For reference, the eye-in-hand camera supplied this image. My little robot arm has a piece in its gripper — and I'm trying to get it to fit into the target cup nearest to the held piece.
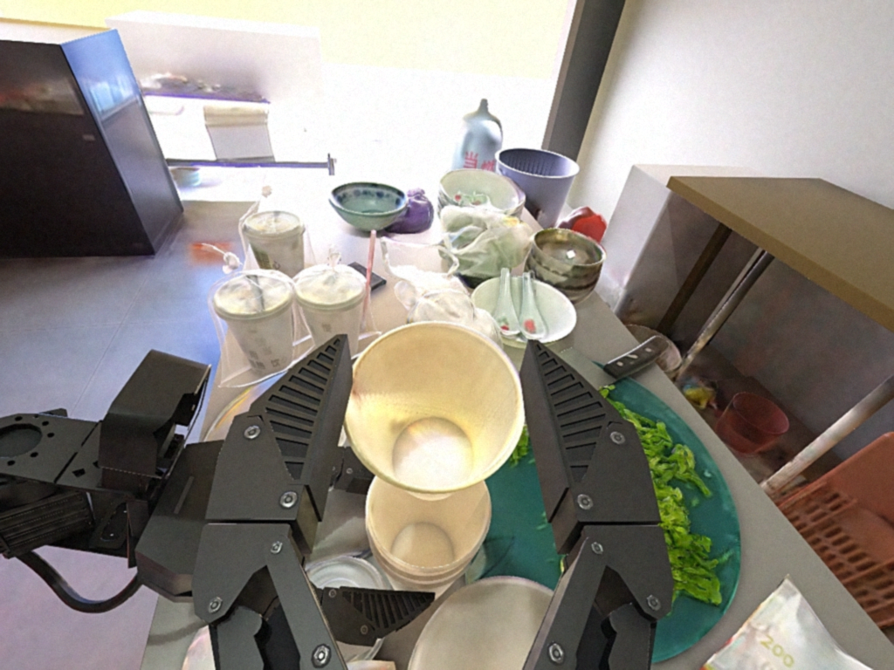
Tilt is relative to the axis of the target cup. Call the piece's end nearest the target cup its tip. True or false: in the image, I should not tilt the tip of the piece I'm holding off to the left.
False
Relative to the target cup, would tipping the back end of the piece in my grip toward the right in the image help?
Yes
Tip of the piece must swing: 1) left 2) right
1
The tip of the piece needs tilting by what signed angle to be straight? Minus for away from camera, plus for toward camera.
+16.0°
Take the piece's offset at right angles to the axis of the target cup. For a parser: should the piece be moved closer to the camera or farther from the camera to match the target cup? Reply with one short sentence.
It should be moved closer to the camera.
